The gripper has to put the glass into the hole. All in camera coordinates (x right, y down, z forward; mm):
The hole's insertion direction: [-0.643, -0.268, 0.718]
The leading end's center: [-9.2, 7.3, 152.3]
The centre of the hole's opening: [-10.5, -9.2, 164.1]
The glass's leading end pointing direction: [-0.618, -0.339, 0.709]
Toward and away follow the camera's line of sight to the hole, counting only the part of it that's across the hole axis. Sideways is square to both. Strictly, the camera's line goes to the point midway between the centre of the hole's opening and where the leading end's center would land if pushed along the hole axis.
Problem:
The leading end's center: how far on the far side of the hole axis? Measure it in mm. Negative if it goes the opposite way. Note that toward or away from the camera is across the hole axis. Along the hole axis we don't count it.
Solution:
-2.4

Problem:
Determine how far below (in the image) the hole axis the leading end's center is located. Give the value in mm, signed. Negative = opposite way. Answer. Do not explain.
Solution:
14.8

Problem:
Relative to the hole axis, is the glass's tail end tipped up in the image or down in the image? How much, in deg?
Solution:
4° down
